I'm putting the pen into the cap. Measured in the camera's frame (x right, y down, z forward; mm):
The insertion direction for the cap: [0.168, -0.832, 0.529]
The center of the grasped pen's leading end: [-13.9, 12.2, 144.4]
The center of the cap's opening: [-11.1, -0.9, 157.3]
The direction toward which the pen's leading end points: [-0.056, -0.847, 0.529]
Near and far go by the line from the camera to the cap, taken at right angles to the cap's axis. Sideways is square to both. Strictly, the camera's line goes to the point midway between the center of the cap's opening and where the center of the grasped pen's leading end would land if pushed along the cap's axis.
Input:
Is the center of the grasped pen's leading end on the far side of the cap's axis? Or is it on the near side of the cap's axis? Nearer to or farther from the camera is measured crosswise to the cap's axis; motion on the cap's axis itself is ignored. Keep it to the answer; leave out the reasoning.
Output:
near side
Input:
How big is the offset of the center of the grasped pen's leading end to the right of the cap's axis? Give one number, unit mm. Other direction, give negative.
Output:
-0.5
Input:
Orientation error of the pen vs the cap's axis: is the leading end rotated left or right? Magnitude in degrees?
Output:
13° left
